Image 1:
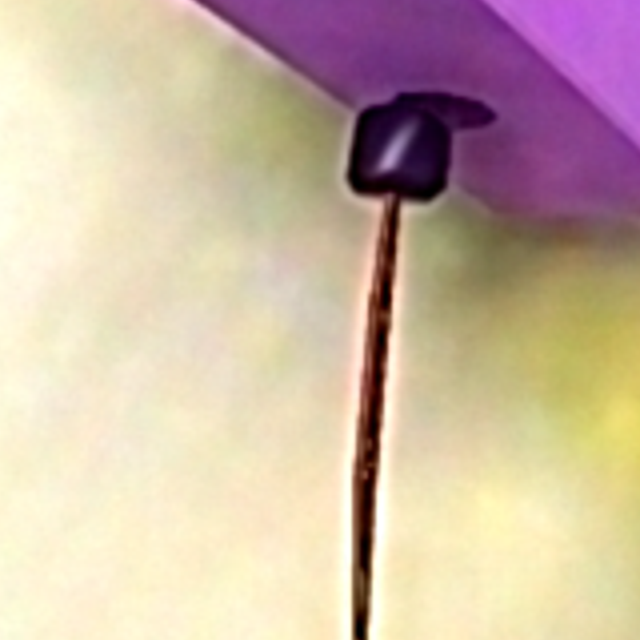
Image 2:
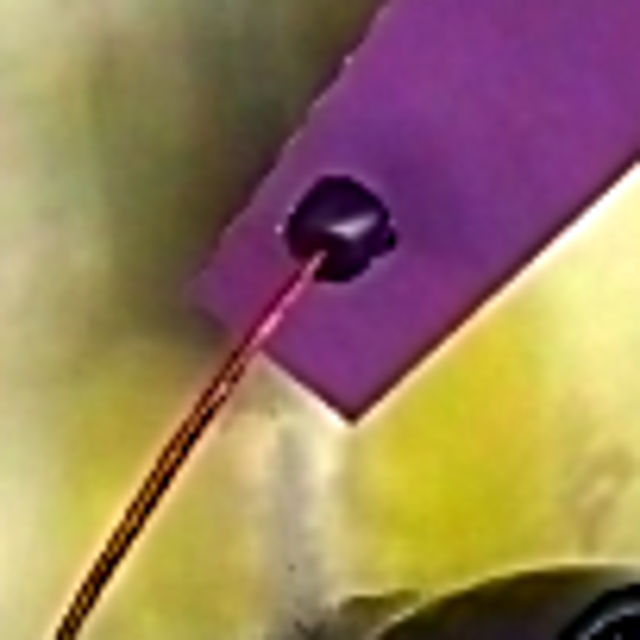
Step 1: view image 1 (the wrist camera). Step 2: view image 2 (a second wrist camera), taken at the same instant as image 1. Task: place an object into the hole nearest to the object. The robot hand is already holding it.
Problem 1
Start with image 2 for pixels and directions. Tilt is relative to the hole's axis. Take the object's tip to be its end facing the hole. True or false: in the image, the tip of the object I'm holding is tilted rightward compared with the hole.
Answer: False
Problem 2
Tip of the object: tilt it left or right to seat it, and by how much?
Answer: Right by 3.2°
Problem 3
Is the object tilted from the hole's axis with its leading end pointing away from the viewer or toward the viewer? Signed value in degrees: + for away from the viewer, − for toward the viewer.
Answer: -1.2
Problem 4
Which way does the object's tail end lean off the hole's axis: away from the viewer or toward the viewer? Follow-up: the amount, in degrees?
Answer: 1.2 degrees away
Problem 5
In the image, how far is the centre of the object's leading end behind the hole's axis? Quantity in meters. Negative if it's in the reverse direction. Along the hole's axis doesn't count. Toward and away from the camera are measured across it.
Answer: -0.004
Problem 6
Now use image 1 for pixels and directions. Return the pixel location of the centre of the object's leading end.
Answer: (400, 115)
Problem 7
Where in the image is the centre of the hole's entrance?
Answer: (446, 112)
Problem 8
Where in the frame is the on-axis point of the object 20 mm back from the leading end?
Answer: (374, 441)
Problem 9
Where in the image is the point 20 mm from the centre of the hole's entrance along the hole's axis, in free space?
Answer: (403, 426)
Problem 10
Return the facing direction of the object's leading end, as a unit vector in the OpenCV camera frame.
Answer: [0.08, -0.99, 0.13]
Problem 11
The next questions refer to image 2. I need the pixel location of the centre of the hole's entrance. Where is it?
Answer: (350, 221)
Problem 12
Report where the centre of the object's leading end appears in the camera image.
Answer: (352, 201)
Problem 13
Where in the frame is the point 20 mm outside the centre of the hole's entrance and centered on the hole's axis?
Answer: (185, 427)
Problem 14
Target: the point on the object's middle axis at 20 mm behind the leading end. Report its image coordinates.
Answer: (193, 427)
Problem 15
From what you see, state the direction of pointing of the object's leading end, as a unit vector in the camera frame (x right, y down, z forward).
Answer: [0.56, -0.77, 0.29]
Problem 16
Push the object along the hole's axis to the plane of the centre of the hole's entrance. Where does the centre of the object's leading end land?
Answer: (364, 185)
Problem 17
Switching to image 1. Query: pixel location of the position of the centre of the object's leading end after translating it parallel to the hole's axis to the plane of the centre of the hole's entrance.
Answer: (404, 89)
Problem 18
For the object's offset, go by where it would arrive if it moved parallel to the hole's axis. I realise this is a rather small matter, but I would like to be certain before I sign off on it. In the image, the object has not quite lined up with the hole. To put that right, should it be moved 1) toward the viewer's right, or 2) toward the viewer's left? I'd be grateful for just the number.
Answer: 1
